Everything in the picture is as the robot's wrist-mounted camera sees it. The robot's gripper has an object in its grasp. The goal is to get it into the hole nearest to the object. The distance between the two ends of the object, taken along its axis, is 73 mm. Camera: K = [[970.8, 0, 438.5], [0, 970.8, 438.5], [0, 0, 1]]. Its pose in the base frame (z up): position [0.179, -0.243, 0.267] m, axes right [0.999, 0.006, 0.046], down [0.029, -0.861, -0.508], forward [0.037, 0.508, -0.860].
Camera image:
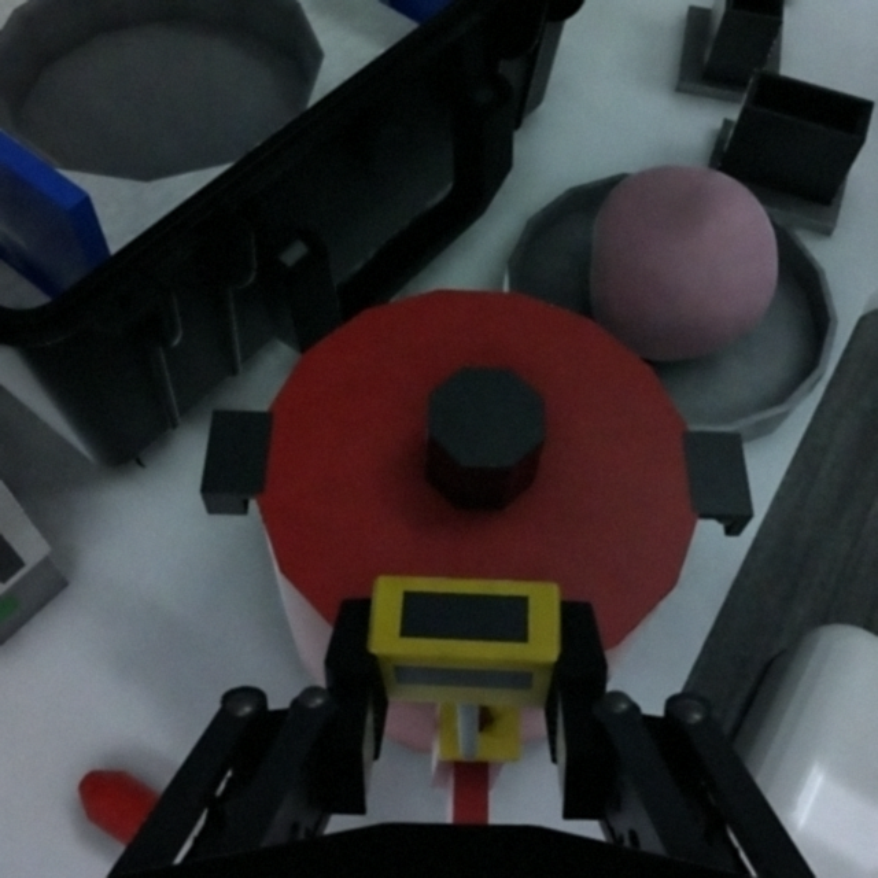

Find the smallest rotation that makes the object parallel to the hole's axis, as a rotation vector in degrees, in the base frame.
[4, 5, 0]
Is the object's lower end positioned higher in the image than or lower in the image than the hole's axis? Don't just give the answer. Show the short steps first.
Leading end at (469, 756), hole at (480, 717)
Gap along the axis ≈ 1.8 mm
Pushed straight in, it lands at (468, 758)
Its miss has a component of 41.3 px down in the image
Scale that way ≈ 4.57 px/mm
Offset = 41.3 / 4.57 = 9.0 mm
So: Lower
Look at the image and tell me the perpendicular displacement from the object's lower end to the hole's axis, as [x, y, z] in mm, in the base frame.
[2.7, 9.1, 0.0]
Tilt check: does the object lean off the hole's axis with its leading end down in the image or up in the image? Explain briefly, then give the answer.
Leading end at (469, 756)
50 mm back along its center line: (466, 671)
If it were straight, that would be at (490, 692)
The difference has a component of 21.0 px up in the image
At about 5.63 px/mm, that's 21.0 / 5.63 = 3.7 mm
Its rear end leans asin(3.7 / 50) = 4° that way, so its leading end points down in the image
So: Down
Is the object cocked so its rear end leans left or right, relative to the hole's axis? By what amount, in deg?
5 deg left
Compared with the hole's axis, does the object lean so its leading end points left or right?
Right
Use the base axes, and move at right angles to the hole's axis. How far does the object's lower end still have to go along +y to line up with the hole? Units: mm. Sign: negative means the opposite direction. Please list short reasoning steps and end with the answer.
Move right ≈ 2.7 mm, along [1.00, 0.01, 0.00]
Move down in the image ≈ -9.0 mm, along [0.01, -1.00, 0.00]
y: 2.7 × 0.01 + -9.0 × -1.0 = 9.0 mm
So: 9.0
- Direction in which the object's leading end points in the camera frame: [0.04, 0.57, 0.82]
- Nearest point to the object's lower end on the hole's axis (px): (480, 715)
